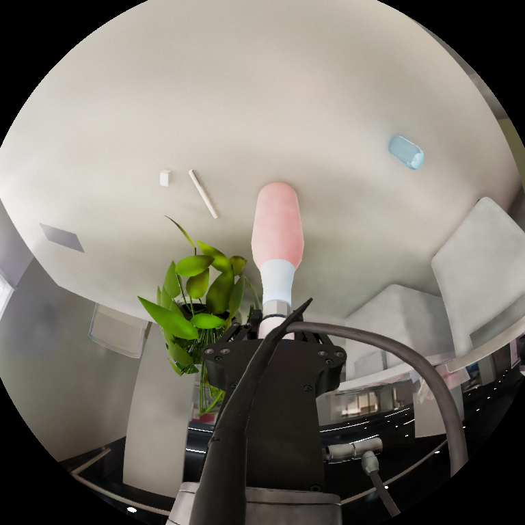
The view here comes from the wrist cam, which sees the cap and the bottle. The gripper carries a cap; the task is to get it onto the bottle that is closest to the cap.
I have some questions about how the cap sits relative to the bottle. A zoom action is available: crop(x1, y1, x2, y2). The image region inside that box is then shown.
crop(220, 270, 320, 370)
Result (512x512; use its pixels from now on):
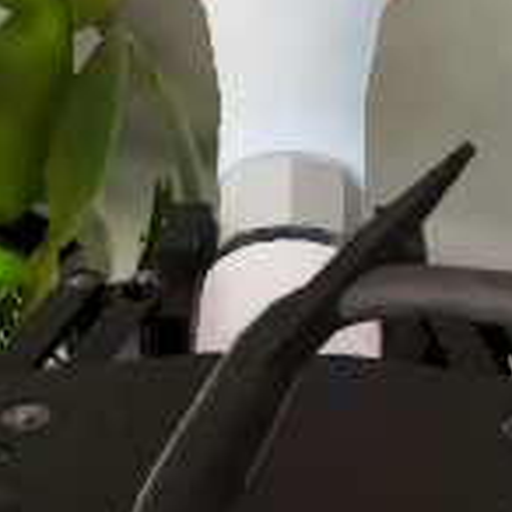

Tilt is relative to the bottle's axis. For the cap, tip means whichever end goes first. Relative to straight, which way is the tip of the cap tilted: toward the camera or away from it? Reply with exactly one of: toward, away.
away

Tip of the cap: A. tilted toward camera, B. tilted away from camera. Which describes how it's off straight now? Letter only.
B

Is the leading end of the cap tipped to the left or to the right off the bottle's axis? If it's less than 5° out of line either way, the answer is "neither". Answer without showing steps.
neither

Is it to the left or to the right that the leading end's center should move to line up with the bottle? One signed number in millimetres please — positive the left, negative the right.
0

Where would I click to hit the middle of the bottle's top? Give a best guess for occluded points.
(290, 254)

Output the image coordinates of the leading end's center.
(290, 296)

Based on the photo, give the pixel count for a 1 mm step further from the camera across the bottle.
2.4

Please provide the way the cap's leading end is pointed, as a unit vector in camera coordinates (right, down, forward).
[0.08, -0.56, 0.82]

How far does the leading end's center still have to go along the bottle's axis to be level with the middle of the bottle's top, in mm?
7 mm

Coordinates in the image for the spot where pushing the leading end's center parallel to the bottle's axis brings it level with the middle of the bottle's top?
(291, 259)
